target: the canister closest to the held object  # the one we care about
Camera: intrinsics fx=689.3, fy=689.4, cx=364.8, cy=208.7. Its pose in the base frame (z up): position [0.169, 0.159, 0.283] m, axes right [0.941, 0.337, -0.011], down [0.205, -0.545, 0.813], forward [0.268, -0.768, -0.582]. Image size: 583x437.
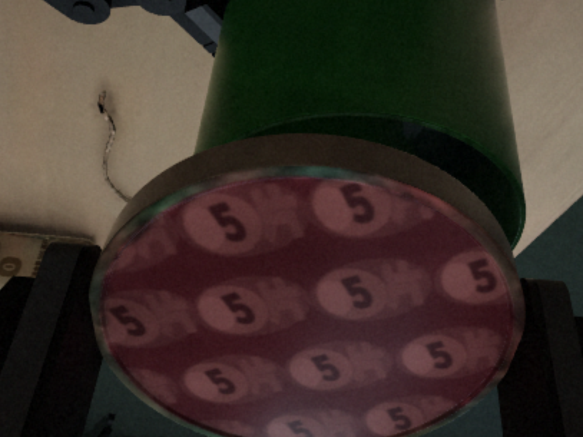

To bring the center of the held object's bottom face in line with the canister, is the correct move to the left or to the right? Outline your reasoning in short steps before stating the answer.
Leading end at (311,303), canister at (355,231)
Gap along the axis ≈ 19.1 mm
Pushed straight on, it lands at (317,213)
Its miss has a component of 38.4 px to the left
Scale that way ≈ 5.17 px/mm
Offset = 38.4 / 5.17 = 7.4 mm
Final answer: Right
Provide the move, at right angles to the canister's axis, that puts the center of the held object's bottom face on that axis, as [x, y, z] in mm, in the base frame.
[8.7, -3.3, 0.0]
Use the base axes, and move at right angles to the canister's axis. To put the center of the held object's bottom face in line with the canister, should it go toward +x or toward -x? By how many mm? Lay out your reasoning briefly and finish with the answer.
Move to the right ≈ 7.4 mm, along [0.96, 0.28, 0.00]
Move further from the camera ≈ 5.6 mm, along [0.28, -0.96, 0.00]
x: 7.4 × 0.96 + 5.6 × 0.28 = 8.7 mm
Final answer: 8.7 mm +x
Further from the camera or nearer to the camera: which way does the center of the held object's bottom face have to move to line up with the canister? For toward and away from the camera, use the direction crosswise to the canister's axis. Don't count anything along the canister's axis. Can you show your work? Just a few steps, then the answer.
Leading end at (311,303), canister at (355,231)
Gap along the axis ≈ 19.1 mm
Pushed straight on, it lands at (317,213)
Its miss has a component of 16.3 px nearer to the camera
Scale that way ≈ 2.92 px/mm
Offset = 16.3 / 2.92 = 5.6 mm
Final answer: Further
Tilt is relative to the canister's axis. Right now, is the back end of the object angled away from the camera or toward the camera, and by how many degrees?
Toward the camera, 15 degrees
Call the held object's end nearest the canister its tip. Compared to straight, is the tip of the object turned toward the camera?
No
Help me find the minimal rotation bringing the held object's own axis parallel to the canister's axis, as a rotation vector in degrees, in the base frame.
[14, 4, 0]
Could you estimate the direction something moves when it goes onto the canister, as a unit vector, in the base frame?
[0.00, 0.00, -1.00]
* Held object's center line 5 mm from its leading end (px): (310,325)
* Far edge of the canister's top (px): (348,309)
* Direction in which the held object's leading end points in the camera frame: [-0.01, -0.64, 0.77]
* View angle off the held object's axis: 47 degrees
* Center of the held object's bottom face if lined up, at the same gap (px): (353,319)
